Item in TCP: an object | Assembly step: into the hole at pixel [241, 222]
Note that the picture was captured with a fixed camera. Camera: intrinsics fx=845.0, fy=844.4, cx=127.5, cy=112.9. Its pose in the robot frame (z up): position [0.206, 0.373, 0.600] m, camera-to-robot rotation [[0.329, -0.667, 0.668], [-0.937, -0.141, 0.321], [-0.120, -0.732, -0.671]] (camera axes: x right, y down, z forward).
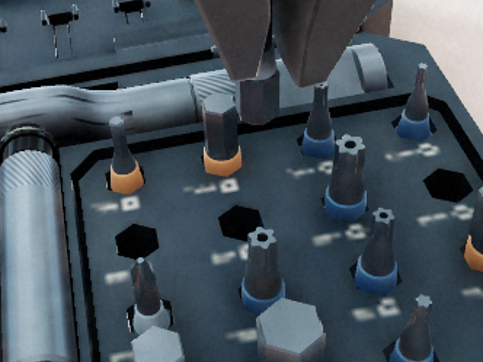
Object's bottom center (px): [257, 113]
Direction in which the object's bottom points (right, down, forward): [0.10, 0.74, 0.67]
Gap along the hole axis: 16.0 mm
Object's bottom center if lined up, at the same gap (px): [238, 157]
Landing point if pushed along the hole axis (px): [258, 179]
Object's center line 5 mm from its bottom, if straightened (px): [256, 90]
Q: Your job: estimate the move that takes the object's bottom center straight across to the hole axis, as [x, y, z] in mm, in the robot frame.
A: [-10.4, 0.6, 0.0]
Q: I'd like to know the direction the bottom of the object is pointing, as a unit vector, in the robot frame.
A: [-0.01, 0.01, -1.00]
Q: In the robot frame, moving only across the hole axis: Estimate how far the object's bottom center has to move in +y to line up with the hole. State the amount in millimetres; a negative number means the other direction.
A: 0.6
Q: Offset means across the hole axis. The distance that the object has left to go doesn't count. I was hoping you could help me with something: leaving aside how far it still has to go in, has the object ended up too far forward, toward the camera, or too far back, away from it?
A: back
